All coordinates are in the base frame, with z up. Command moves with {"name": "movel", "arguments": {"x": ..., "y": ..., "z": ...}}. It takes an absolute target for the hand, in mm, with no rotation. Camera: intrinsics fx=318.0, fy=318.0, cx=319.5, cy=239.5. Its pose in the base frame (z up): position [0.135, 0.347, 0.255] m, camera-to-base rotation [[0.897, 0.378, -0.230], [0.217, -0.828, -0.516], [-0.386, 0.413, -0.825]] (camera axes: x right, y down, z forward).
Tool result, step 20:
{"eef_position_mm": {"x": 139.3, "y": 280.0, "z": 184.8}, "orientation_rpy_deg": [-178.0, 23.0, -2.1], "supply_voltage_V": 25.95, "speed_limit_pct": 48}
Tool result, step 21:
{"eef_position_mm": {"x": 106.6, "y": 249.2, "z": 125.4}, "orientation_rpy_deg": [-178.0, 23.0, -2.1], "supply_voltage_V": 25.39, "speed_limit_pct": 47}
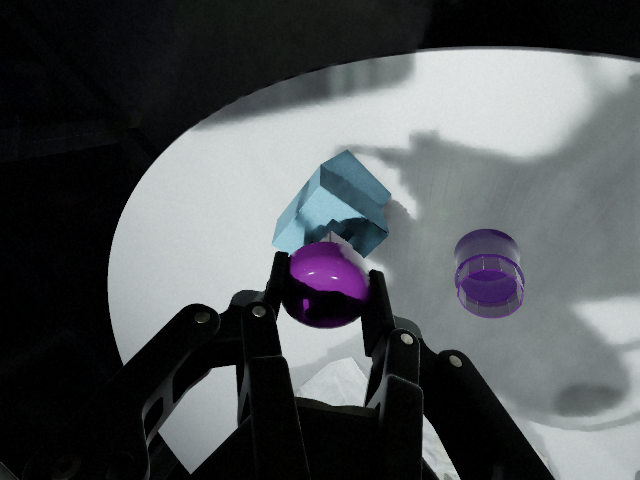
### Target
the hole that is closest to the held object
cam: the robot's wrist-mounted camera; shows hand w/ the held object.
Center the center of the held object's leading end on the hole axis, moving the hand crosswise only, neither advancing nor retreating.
{"name": "movel", "arguments": {"x": 110.9, "y": 239.8, "z": 123.3}}
